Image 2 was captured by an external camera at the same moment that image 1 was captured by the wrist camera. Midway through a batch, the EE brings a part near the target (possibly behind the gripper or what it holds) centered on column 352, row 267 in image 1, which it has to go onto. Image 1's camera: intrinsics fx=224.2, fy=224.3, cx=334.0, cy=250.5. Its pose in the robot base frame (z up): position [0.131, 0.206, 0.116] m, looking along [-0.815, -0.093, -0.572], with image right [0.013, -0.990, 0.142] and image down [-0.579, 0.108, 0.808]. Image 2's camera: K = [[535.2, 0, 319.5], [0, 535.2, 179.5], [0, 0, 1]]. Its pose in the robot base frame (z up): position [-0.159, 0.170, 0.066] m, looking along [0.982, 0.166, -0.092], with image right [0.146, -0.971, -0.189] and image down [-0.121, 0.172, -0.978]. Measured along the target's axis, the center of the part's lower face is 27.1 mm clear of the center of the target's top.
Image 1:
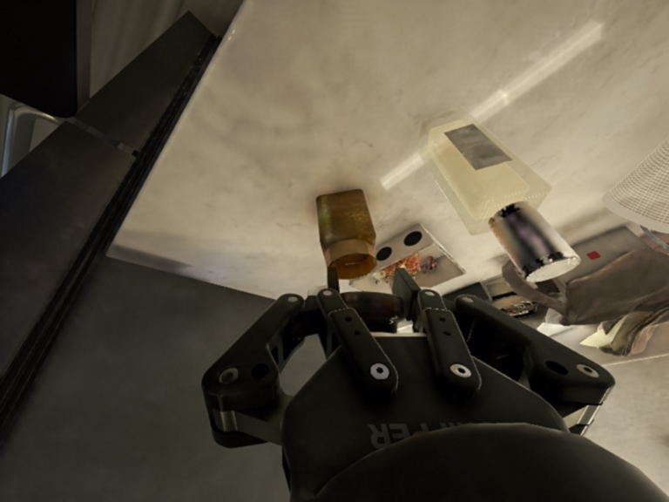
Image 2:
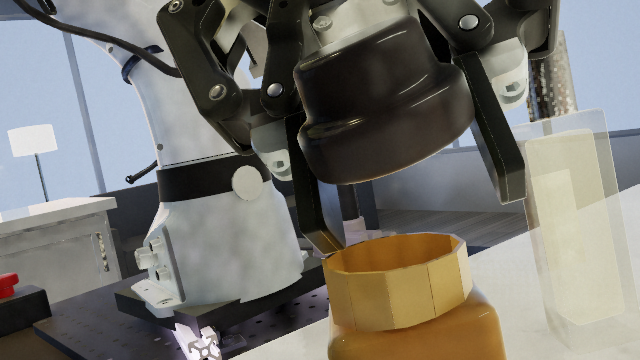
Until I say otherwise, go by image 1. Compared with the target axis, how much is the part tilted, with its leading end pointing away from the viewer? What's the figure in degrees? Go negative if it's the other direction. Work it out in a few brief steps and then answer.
If it were straight, the part would be seen about 68° from end-on
It's seen about 80° from end-on
Its back end leans 80 - 68 = 12° away from the viewer, so its leading end points toward the viewer
Answer: -12

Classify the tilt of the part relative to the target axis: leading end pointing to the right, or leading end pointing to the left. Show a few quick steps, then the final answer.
Leading end at (368, 296)
10 mm back along its center line: (368, 311)
If it were straight, that would be at (371, 310)
The difference has a component of 3.7 px to the left
At about 1.52 px/mm, that's 3.7 / 1.52 = 2.4 mm
Its back end leans asin(2.4 / 10) = 14° that way, so its leading end points to the right
Answer: right

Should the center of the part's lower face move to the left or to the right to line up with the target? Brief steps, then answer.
Leading end at (368, 296), target at (352, 267)
Gap along the axis ≈ 27.1 mm
Pushed straight on, it lands at (360, 263)
Its miss has a component of 8.6 px to the right
Scale that way ≈ 1.32 px/mm
Offset = 8.6 / 1.32 = 6.5 mm
Answer: left

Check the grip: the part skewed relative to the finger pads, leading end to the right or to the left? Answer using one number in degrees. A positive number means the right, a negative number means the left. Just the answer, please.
+4

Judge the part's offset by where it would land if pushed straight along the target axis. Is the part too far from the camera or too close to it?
Too close to the camera, by 3.6 mm.

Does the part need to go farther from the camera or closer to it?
Farther from the camera, by 3.6 mm.
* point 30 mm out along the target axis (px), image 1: (360, 304)
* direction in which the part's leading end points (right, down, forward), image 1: [0.06, -0.93, 0.36]
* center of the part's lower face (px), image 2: (394, 147)
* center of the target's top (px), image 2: (391, 250)
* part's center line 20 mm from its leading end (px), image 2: (366, 79)
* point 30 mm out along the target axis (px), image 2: (371, 141)
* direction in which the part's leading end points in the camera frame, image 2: [0.41, 0.86, 0.30]
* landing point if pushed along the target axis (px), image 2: (411, 243)

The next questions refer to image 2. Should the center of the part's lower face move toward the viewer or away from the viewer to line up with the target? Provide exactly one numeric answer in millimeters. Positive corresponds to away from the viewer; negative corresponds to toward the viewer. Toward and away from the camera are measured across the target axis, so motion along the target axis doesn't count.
-4.7

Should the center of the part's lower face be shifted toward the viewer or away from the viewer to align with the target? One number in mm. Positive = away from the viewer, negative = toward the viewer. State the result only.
-4.7
